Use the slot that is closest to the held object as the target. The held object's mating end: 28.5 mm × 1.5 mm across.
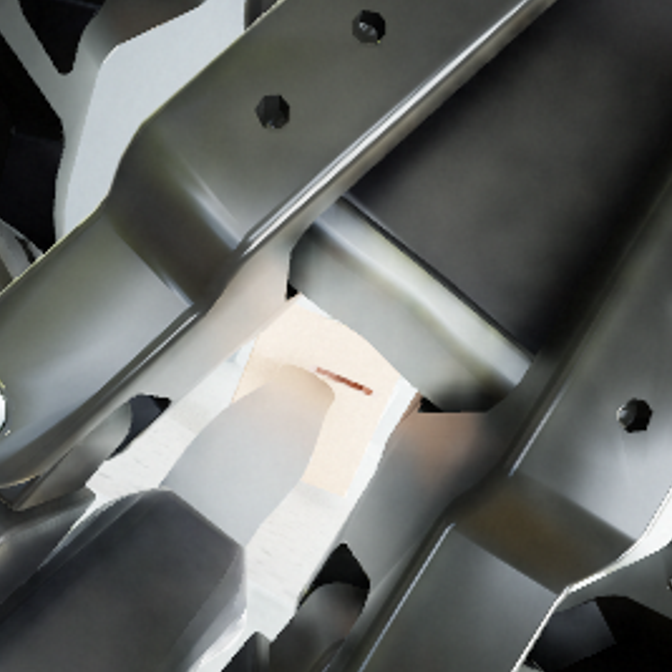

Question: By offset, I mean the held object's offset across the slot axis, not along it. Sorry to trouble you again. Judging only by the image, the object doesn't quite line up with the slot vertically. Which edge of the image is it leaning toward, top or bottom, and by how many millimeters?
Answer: Top, 3 mm

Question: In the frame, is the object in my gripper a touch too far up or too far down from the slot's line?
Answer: up

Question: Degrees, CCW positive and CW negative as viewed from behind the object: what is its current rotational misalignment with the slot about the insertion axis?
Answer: -8.0°

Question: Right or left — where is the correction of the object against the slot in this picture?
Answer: Right

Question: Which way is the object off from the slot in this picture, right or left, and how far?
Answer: Left, 15 mm

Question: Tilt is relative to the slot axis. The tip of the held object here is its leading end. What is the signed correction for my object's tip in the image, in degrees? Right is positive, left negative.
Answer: -13.6°

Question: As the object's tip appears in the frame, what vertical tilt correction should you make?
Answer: Tip tilted down

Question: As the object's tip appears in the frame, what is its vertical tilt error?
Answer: Tip tilted up
